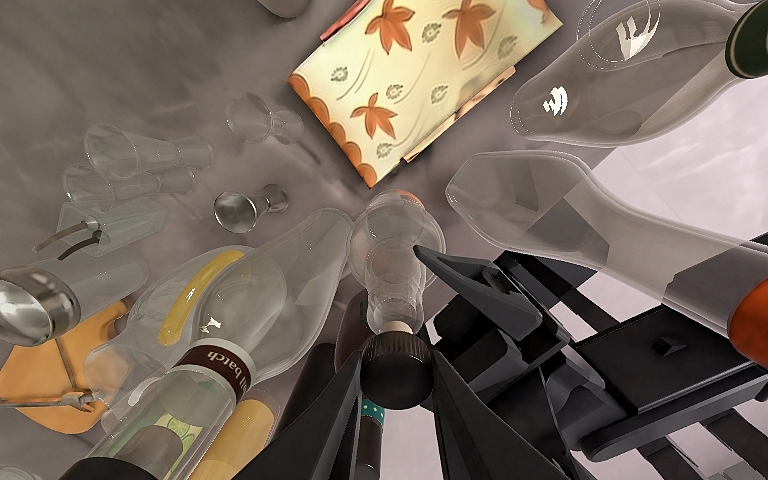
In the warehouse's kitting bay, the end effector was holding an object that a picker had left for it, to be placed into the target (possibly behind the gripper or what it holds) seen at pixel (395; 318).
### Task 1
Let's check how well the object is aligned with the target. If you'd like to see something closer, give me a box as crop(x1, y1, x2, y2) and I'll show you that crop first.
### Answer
crop(300, 250, 470, 420)
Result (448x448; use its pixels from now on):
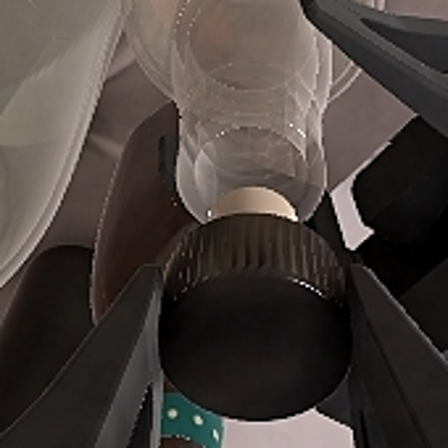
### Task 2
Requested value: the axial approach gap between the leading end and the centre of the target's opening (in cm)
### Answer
1.47
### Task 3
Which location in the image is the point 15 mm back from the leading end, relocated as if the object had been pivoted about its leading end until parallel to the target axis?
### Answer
(252, 283)
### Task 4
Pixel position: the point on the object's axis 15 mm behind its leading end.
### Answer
(253, 284)
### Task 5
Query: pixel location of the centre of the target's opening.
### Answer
(250, 179)
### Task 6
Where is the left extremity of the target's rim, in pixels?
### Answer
(192, 178)
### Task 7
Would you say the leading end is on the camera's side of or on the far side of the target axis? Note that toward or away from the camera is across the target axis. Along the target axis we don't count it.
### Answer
camera's side
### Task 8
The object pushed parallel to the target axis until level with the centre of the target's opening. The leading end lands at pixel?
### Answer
(252, 170)
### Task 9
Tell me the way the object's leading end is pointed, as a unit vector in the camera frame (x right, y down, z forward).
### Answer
[0.03, -0.33, 0.94]
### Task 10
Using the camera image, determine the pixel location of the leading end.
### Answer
(252, 219)
